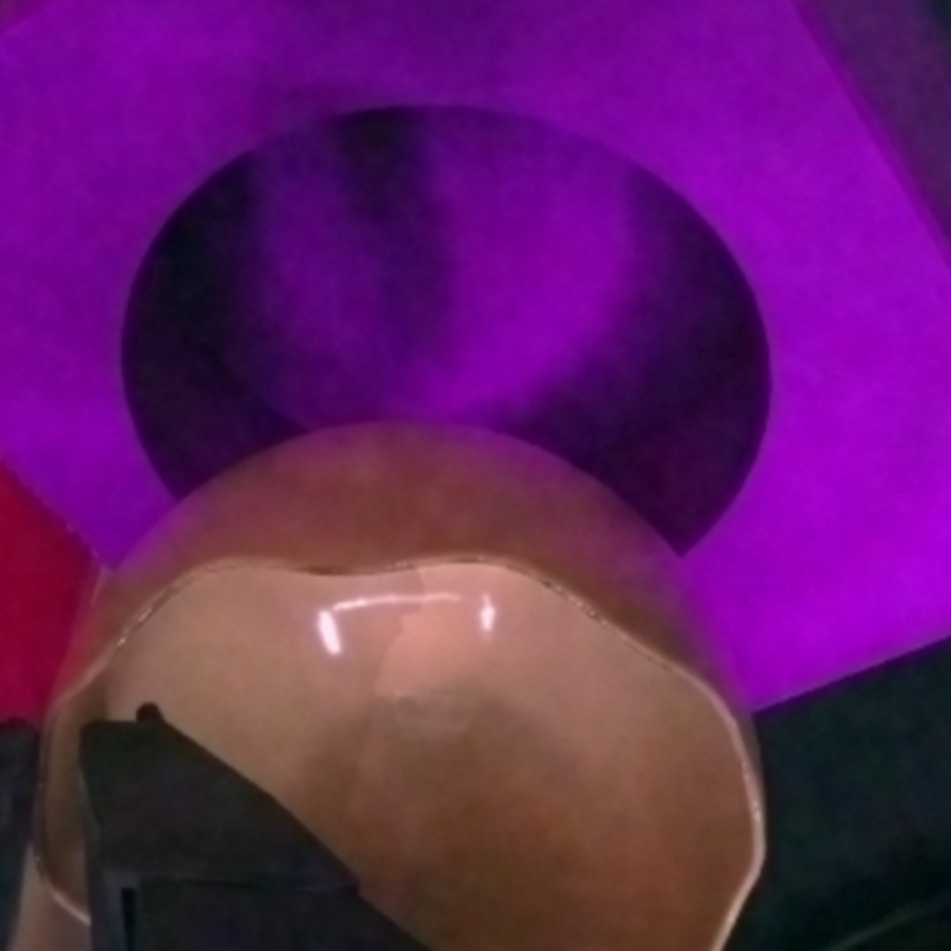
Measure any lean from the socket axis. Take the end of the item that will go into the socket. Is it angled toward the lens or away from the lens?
Away from the lens
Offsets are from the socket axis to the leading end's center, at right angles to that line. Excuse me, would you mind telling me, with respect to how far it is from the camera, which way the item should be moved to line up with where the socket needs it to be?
Nearer the camera
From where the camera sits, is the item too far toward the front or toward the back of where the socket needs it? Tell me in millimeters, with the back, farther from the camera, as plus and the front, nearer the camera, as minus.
+11 mm
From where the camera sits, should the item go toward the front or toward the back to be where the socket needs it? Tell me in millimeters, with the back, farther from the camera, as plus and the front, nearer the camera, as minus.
-11 mm
